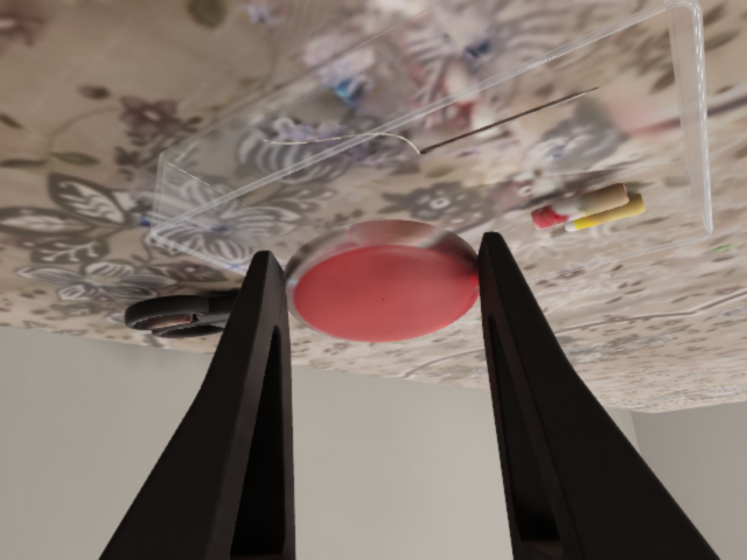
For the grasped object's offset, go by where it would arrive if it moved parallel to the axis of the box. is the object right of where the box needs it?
no
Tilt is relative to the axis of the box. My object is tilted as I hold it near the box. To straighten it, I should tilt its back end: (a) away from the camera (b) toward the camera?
a
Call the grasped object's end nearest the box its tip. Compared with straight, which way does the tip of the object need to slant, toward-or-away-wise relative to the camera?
Toward the camera
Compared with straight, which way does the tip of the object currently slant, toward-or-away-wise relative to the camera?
Away from the camera
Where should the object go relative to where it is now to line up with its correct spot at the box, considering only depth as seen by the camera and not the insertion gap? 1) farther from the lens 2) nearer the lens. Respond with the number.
2
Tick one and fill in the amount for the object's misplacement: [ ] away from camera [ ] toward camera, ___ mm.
Away from camera, 8.4 mm
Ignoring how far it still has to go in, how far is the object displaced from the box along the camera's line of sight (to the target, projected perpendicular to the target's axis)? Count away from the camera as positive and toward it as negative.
+8.4 mm
